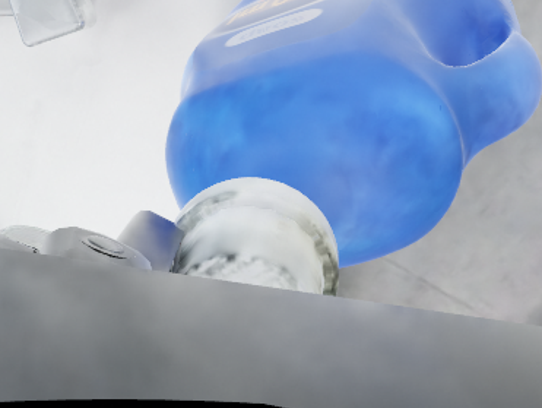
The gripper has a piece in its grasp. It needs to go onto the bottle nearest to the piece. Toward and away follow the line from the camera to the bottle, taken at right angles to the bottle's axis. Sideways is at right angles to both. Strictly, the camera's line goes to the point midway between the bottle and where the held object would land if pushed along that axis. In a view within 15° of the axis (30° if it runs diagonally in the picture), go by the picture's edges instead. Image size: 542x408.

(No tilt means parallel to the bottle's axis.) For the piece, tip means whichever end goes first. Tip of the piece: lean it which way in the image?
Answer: Right
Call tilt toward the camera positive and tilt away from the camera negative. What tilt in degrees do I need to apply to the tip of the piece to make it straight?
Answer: +8°
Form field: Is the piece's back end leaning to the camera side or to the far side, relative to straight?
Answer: The back end leans 8° to the camera side.
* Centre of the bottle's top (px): (304, 202)
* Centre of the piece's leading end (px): (251, 260)
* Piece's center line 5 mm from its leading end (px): (249, 272)
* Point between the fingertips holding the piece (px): (223, 323)
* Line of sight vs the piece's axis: 20°
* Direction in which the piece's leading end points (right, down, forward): [0.08, -0.40, 0.91]
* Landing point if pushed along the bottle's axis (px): (282, 197)
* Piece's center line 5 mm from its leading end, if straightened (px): (244, 275)
